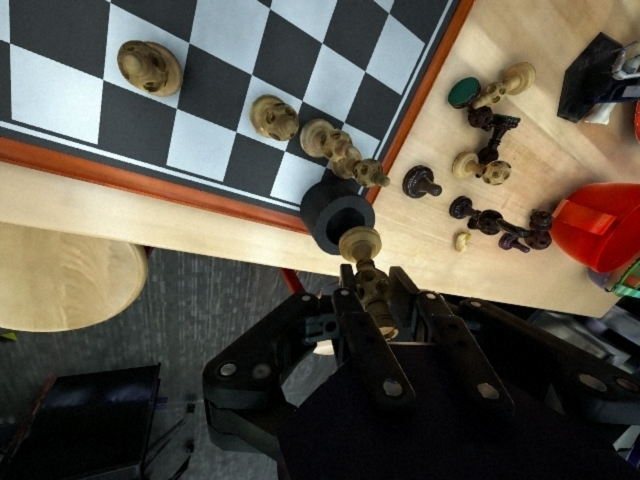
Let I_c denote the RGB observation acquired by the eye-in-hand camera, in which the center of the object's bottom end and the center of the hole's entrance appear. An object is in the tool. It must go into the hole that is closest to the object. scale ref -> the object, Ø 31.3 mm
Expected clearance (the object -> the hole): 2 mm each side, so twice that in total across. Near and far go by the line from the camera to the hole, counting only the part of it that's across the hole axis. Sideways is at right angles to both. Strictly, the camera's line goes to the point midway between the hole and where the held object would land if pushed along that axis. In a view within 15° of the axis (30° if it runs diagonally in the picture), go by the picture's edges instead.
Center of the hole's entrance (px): (345, 227)
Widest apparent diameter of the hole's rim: 43 px
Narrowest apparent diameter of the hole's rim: 34 px
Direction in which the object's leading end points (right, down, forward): [-0.07, -0.66, 0.75]
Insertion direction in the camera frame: [-0.33, -0.47, 0.82]
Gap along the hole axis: 25 mm
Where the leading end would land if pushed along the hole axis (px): (345, 226)
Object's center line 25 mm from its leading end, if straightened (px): (376, 258)
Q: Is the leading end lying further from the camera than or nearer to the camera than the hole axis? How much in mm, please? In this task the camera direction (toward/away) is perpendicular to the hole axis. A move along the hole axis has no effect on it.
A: 1 mm nearer
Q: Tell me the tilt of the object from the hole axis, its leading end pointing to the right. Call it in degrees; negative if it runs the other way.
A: 19.2
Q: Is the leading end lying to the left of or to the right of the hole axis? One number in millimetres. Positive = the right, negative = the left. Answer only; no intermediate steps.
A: 0
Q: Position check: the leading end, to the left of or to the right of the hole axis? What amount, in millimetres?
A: 0 mm
